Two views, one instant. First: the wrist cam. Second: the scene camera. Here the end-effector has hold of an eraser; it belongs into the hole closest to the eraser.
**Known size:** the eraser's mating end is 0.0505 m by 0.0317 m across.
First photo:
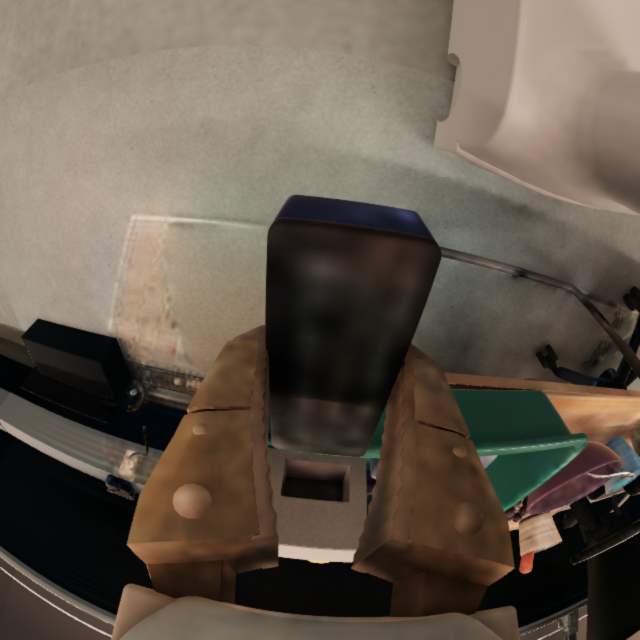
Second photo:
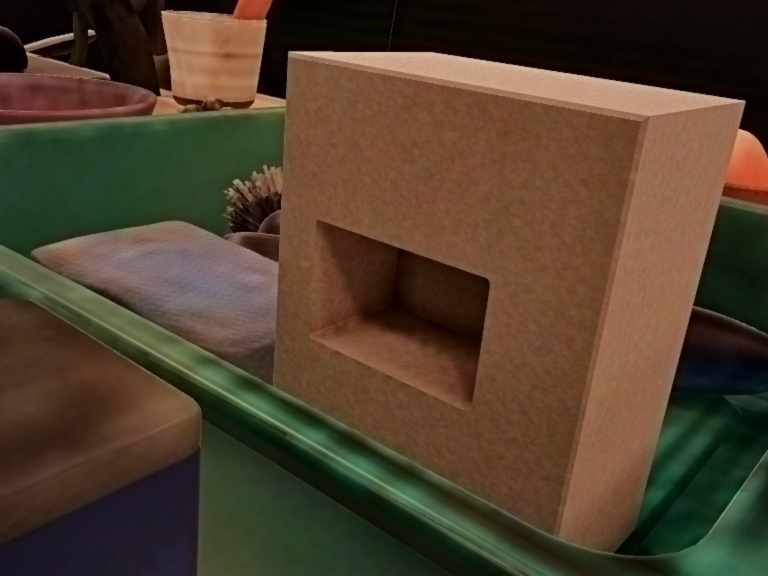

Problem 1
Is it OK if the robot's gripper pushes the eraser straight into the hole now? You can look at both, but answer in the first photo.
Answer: Not yet. Move the eraser 4.5 mm right and 1.7 mm away from the camera. Then slide it straight in.
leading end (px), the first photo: (319, 430)
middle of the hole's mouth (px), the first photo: (316, 480)
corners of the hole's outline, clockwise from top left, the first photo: (285, 458), (350, 465), (349, 502), (280, 495)
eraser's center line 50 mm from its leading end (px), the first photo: (330, 371)
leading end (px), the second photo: (112, 432)
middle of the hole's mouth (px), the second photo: (389, 311)
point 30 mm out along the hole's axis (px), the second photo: (298, 347)
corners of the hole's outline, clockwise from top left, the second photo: (316, 219), (491, 279), (470, 413), (308, 337)
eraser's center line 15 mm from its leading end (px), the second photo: (18, 469)
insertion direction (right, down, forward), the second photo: [0.64, -0.22, 0.74]
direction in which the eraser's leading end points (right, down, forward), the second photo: [0.64, -0.22, 0.74]
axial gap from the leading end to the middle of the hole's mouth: 75.7 mm
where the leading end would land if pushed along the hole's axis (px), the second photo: (405, 313)
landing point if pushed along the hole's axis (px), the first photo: (310, 481)
